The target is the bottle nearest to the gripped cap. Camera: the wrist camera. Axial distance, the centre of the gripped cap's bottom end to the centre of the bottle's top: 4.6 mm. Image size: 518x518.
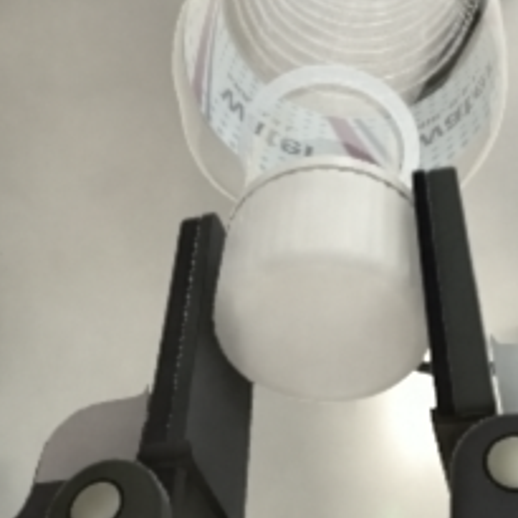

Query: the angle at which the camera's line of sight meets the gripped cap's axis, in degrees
39
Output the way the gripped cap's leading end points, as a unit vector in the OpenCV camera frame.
[0.06, -0.58, 0.81]
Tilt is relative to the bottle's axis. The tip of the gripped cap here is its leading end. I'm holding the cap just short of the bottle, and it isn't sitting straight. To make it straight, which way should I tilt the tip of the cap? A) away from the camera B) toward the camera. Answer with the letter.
A
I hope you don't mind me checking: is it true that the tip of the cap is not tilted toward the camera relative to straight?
No
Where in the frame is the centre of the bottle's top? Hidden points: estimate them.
(320, 208)
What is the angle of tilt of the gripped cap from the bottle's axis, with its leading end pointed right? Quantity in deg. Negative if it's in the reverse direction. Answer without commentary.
-3
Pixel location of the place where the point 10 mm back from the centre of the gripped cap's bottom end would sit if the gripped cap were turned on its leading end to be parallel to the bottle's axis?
(322, 281)
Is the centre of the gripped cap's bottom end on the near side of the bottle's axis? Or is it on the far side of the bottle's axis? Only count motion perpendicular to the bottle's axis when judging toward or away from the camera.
Far side
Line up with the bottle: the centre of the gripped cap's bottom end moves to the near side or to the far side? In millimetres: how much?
1.7 mm to the near side
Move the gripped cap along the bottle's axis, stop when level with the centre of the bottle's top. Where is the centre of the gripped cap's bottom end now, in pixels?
(330, 220)
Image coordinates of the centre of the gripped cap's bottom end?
(328, 238)
